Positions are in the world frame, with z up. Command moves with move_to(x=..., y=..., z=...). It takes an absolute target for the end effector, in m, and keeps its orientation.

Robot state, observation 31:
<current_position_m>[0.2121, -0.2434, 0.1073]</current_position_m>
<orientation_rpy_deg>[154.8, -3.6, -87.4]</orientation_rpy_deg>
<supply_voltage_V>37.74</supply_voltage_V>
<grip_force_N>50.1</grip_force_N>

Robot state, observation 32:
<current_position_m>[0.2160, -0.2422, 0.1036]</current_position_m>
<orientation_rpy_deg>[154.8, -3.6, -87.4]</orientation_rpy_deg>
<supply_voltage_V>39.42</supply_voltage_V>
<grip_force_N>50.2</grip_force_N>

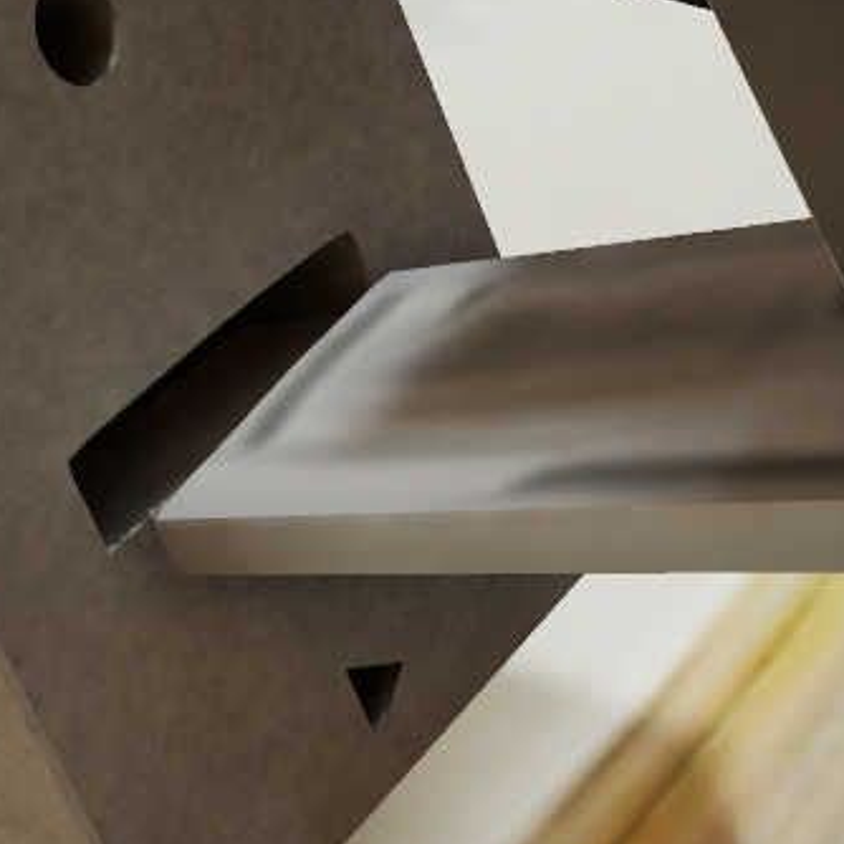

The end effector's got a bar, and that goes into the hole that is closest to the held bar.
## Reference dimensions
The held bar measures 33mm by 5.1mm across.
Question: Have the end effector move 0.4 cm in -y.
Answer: move_to(x=0.2160, y=-0.2462, z=0.1036)
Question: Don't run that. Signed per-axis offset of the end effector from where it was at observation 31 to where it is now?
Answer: [0.0039, 0.0012, -0.0037]
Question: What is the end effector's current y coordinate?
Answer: -0.2422
